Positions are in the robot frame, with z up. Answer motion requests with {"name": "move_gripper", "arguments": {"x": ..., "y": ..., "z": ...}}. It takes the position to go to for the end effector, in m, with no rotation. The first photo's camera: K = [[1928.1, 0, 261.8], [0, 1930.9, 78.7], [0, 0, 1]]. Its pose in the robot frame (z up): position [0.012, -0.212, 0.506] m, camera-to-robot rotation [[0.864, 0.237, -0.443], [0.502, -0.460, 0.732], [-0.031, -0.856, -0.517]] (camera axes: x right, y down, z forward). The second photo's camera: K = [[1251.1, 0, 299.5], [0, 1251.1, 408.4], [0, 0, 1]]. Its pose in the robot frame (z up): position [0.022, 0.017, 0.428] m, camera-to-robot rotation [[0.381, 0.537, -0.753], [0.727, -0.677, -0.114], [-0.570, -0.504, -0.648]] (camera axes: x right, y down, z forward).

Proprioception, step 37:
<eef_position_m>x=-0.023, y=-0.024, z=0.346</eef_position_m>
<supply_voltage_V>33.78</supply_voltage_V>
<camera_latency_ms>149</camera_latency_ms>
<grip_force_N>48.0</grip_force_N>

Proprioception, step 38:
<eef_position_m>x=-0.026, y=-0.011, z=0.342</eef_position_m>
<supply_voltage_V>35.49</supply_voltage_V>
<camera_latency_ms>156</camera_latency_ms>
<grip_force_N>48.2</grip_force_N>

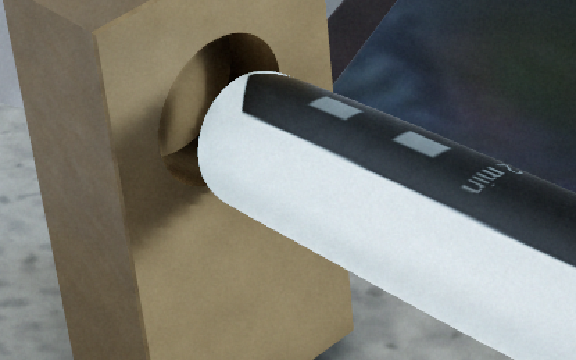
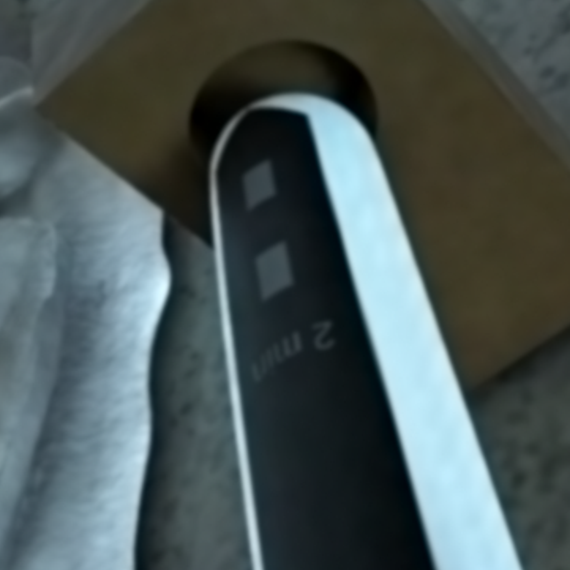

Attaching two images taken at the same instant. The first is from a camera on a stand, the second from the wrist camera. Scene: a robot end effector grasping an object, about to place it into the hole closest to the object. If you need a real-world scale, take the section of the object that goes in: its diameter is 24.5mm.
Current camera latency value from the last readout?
156 ms
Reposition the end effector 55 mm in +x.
{"name": "move_gripper", "arguments": {"x": 0.029, "y": -0.011, "z": 0.342}}
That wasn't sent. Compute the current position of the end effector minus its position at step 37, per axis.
x=-0.003, y=0.013, z=-0.004
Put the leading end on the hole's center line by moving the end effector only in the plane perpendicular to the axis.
{"name": "move_gripper", "arguments": {"x": -0.026, "y": -0.010, "z": 0.343}}
